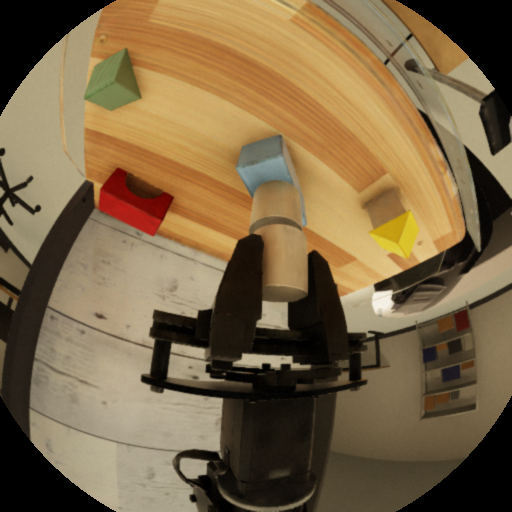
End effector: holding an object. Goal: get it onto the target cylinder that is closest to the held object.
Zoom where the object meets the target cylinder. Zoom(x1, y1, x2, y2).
zoom(230, 200, 370, 340)
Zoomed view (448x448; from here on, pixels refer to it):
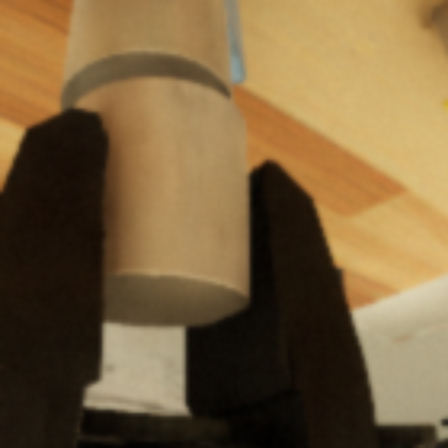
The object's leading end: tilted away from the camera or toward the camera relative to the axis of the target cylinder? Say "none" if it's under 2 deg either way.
toward
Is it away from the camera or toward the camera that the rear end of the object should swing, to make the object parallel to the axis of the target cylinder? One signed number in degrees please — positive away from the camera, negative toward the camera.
-6
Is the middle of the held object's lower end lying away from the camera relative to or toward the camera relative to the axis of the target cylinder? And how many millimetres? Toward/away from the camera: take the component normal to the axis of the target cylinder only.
toward, 0.3 mm
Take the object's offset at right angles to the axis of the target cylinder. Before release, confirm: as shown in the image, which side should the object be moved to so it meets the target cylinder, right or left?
Left
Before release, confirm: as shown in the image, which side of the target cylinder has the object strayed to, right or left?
Right
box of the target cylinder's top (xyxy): [59, 51, 232, 160]
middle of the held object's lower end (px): (157, 126)
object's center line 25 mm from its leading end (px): (151, 276)
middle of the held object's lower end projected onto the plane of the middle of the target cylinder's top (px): (157, 111)
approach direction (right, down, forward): [0.08, -0.84, 0.53]
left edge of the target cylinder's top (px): (59, 109)
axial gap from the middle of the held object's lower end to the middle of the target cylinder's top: 3.2 mm
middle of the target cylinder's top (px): (146, 111)
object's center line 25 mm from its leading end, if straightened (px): (152, 269)
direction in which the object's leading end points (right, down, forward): [0.08, -0.89, 0.44]
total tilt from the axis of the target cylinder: 6 deg
